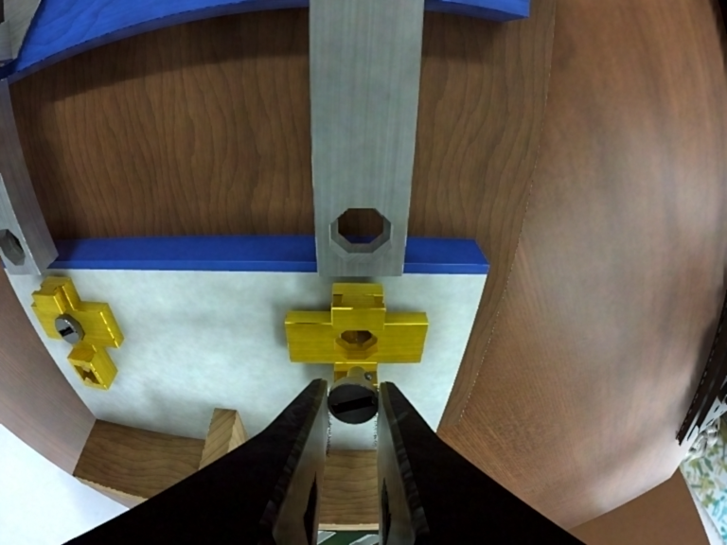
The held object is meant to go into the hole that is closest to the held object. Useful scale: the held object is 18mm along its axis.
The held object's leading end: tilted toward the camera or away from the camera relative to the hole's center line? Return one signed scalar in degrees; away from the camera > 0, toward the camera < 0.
19
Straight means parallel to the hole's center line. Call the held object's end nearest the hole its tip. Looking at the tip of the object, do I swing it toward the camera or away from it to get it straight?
Toward
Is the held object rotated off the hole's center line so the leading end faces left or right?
right
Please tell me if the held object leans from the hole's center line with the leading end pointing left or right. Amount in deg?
right, 5 deg
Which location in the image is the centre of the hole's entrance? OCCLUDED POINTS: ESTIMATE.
(356, 345)
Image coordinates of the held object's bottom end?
(357, 371)
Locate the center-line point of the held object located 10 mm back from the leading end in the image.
(355, 388)
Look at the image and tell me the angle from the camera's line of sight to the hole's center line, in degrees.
46 deg
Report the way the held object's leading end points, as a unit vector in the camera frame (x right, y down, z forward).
[0.05, -0.25, 0.97]
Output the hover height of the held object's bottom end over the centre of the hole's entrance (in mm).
12.2 mm
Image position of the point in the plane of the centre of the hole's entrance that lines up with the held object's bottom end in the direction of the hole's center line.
(356, 345)
